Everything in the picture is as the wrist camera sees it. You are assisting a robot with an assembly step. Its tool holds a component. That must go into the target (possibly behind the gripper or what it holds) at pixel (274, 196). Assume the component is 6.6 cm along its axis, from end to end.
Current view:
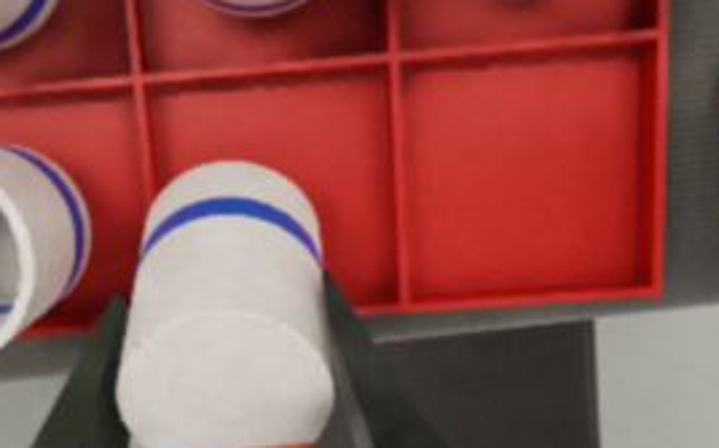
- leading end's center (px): (232, 242)
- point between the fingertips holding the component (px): (224, 297)
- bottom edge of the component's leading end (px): (232, 314)
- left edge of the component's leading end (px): (144, 243)
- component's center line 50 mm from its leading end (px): (227, 350)
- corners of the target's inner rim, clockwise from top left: (141, 83), (390, 61), (401, 304), (166, 320)
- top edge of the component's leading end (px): (231, 160)
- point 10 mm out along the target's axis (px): (274, 199)
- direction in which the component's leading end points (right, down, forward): [0.00, -0.47, 0.89]
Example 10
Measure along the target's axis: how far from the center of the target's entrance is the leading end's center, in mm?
Hard to tell when looking along the axis: about 2 to 22 mm. A side view would settle it.
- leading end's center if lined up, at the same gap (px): (274, 200)
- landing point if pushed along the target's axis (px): (234, 235)
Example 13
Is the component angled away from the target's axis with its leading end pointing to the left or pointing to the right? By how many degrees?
left, 2°
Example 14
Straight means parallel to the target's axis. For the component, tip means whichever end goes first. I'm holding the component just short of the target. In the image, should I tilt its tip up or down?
Down
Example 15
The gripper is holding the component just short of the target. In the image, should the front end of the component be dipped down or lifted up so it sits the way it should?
down
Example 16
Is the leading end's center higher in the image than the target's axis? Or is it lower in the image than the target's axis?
lower
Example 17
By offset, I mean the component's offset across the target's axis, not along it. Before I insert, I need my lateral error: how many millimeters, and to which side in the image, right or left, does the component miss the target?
12 mm, left
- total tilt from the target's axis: 19°
